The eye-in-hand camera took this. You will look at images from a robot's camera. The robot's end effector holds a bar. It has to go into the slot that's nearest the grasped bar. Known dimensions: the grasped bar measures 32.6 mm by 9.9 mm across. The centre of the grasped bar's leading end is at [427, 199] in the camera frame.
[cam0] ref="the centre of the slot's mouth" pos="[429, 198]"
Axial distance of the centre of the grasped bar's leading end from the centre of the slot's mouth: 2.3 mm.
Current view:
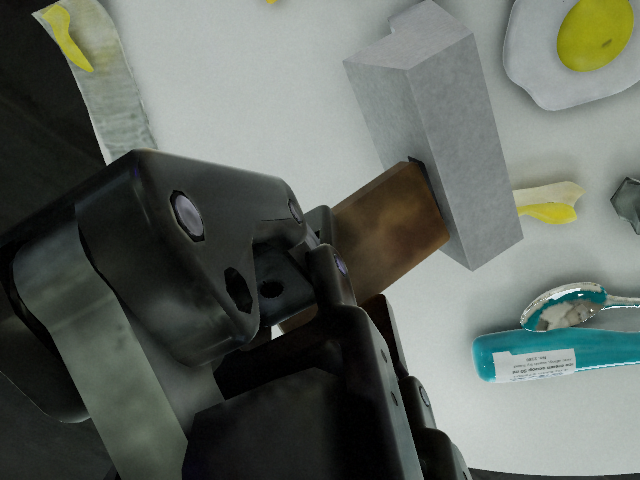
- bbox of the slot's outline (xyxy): [406, 155, 450, 240]
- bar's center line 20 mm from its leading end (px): [384, 230]
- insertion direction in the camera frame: [0.84, -0.52, 0.14]
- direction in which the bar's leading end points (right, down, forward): [0.79, -0.56, 0.24]
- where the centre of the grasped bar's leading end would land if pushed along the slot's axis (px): [432, 196]

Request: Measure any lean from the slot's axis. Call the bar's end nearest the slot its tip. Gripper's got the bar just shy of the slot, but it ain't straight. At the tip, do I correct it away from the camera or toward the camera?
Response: Toward

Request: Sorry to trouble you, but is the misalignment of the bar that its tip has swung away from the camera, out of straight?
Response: Yes

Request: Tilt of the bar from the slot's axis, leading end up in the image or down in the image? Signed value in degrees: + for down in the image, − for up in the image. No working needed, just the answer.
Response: -4

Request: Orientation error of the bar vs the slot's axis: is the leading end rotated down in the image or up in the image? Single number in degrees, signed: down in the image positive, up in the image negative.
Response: -4

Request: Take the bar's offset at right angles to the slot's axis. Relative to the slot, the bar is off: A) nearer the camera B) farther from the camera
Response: A

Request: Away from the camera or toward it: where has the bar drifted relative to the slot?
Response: Toward it

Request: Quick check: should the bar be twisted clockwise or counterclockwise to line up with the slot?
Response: clockwise

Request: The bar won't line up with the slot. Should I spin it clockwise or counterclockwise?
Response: Spin it 9° clockwise.
